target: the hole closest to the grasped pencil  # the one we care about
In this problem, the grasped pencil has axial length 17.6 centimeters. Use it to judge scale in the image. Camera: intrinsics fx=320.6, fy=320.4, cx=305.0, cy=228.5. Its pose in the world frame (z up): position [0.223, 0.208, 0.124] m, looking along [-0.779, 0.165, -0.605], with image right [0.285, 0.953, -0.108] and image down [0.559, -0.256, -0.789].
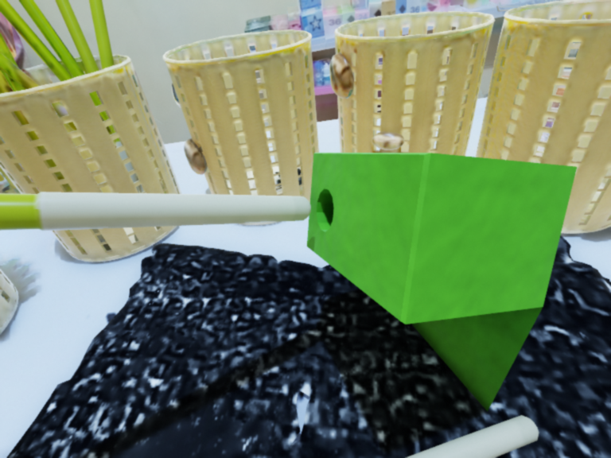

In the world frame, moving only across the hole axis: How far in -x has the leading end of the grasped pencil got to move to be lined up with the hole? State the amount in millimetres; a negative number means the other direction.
-3
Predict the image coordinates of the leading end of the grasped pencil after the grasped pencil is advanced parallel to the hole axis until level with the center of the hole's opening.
[319, 208]
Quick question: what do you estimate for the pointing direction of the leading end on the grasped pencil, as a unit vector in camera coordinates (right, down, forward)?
[0.84, -0.04, 0.54]
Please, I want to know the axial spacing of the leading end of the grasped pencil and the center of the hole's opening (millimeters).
4 mm
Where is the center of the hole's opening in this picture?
[324, 210]
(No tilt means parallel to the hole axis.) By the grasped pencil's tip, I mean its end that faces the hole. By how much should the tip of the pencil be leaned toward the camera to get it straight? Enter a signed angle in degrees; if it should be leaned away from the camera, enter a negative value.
13°
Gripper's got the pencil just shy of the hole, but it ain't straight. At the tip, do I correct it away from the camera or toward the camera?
Toward
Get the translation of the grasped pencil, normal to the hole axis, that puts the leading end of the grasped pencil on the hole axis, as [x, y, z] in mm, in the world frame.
[3.5, 0.4, 1.4]
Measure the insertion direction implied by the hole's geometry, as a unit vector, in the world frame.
[0.00, 0.95, -0.30]
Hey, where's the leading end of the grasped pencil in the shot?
[306, 208]
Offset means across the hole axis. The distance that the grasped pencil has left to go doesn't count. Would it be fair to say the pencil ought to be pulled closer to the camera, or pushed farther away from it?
pulled
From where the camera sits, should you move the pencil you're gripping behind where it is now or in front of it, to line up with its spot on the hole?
In front
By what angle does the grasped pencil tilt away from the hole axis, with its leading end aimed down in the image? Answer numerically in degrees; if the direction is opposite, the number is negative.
-1
